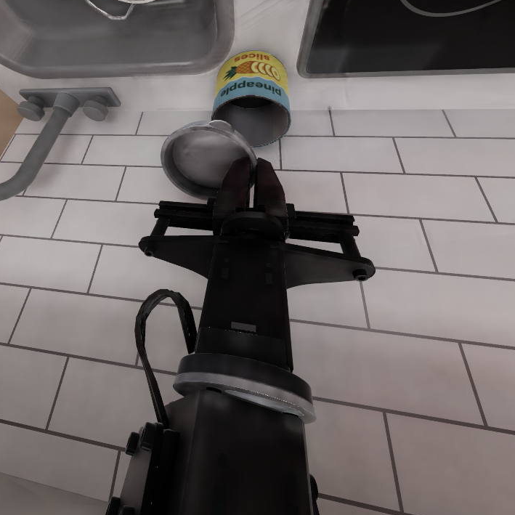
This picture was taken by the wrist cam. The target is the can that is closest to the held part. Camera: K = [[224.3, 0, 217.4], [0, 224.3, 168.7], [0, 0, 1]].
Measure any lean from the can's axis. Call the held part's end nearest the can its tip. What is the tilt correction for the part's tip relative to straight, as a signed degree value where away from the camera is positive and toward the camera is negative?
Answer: -19°
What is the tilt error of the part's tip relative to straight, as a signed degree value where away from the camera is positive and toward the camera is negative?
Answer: +19°
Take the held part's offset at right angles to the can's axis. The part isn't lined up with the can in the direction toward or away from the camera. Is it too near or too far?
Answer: Too near
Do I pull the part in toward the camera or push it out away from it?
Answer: Push it out away from the camera, 9.3 mm.
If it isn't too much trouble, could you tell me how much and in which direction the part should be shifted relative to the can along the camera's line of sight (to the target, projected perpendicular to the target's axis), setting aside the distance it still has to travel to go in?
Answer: 9.3 mm away from the camera
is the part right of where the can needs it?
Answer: no
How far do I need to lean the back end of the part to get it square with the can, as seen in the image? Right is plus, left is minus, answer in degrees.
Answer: 4°
